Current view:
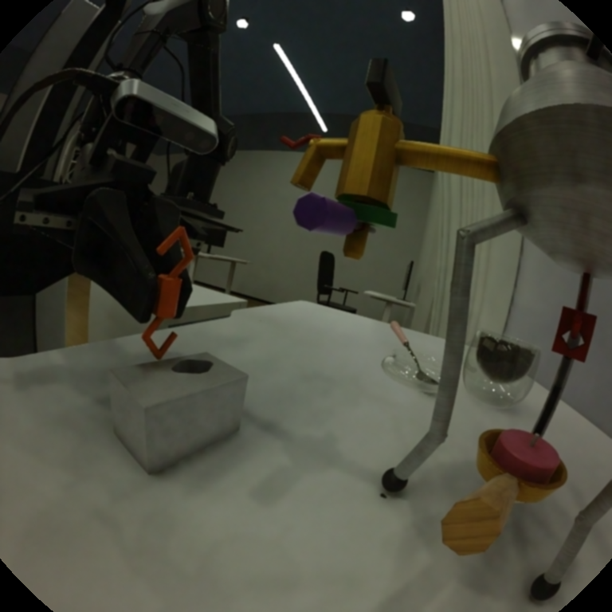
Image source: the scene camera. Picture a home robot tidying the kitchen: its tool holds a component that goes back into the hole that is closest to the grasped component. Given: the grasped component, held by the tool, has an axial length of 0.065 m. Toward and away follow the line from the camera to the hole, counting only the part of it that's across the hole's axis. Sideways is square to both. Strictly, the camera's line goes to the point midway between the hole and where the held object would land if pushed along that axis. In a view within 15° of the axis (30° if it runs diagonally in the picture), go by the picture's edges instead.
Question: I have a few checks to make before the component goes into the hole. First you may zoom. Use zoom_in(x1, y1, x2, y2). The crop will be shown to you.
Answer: zoom_in(50, 220, 250, 420)
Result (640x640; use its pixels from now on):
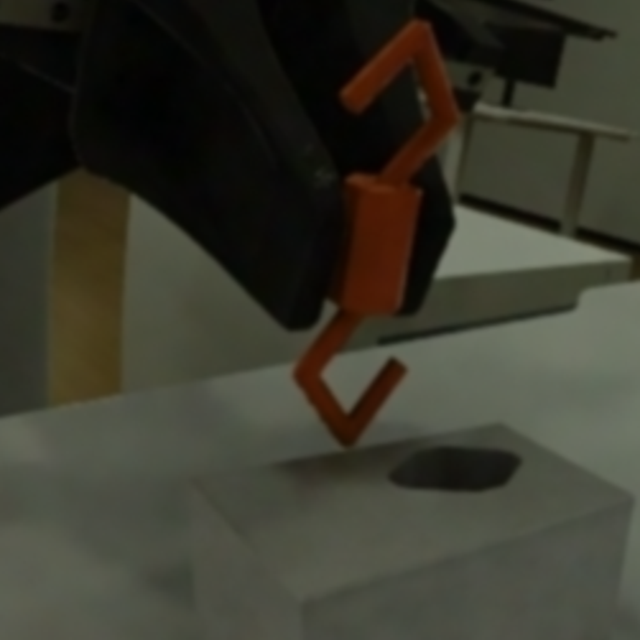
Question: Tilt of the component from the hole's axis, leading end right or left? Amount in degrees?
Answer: Left, 2°
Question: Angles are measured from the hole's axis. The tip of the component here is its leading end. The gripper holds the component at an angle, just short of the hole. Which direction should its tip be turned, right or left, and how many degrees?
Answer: Right, 2 degrees
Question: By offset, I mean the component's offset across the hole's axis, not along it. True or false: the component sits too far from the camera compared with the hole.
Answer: False
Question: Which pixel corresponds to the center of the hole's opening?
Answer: (457, 468)
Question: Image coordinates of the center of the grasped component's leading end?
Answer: (345, 445)
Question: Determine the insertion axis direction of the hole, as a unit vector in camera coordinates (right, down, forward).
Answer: [-0.23, 0.96, 0.13]
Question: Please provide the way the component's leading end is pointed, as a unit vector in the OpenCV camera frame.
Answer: [-0.28, 0.95, 0.16]
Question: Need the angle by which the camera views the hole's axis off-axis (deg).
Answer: 65°
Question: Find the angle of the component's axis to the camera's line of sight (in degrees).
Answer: 63°
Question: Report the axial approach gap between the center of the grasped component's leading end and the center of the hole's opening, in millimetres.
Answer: 2.4 mm
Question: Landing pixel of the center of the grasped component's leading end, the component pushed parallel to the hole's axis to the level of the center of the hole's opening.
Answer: (344, 459)
